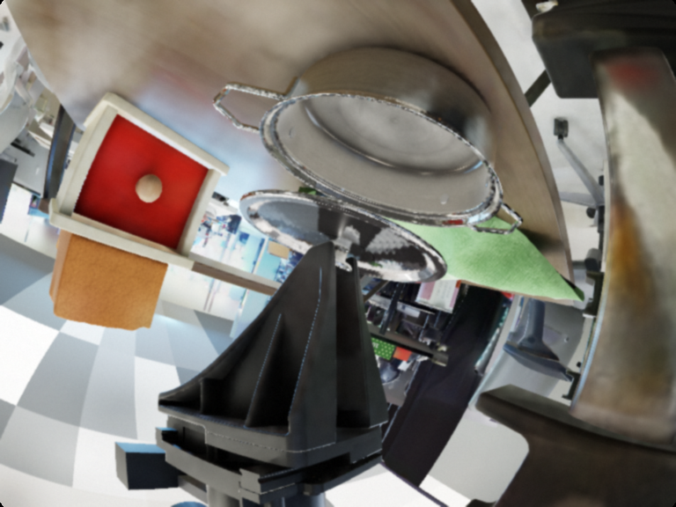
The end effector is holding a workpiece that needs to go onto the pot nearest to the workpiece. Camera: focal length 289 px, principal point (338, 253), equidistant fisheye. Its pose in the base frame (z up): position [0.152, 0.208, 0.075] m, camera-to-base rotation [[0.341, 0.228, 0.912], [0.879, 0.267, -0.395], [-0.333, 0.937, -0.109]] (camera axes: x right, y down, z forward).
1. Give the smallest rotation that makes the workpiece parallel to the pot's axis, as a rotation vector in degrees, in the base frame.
[3, 6, 0]
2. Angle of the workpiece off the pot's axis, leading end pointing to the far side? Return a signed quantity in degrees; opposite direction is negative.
6
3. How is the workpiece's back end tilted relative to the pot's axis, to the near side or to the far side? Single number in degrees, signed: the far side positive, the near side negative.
-6
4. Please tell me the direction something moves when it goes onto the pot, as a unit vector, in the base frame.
[0.00, 0.00, -1.00]
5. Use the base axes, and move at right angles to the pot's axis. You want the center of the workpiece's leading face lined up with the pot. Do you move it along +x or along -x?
-x
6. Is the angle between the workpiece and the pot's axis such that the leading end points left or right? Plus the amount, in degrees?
1° left
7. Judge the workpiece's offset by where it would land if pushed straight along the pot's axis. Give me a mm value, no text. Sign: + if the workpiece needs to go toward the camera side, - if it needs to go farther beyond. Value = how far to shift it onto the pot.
23.7
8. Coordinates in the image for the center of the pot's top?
(375, 178)
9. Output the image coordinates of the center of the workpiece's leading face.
(340, 242)
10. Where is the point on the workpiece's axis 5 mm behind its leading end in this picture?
(337, 252)
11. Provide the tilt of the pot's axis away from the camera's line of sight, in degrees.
67
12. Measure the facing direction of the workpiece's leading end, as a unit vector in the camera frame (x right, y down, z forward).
[0.31, -0.92, 0.22]
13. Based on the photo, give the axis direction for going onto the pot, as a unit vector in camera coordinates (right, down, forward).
[0.33, -0.94, 0.11]
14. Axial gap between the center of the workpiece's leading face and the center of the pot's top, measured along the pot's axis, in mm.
25.4 mm
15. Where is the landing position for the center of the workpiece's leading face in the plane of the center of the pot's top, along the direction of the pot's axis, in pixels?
(358, 192)
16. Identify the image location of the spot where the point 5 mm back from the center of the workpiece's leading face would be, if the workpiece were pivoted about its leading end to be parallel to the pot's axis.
(337, 252)
